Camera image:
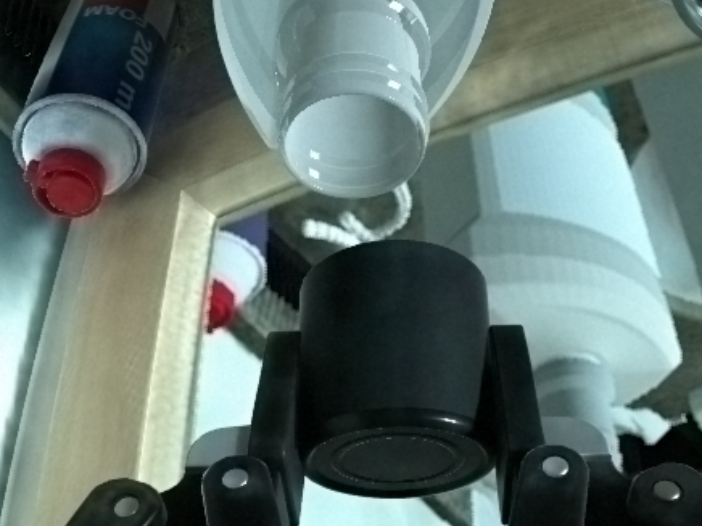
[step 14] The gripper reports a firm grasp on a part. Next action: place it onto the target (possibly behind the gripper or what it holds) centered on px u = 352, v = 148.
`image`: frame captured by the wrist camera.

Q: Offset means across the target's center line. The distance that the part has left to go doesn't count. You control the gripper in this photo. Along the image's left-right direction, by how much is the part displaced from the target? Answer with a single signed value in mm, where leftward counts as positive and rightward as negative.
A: -9 mm

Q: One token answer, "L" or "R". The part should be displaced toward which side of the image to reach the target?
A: L

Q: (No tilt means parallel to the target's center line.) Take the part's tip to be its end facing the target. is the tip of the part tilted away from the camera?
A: no

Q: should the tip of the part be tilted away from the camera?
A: yes

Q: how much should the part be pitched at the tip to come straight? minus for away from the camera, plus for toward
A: -5°

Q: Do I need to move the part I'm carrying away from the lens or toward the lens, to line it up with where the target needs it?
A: I need to move it toward the lens.
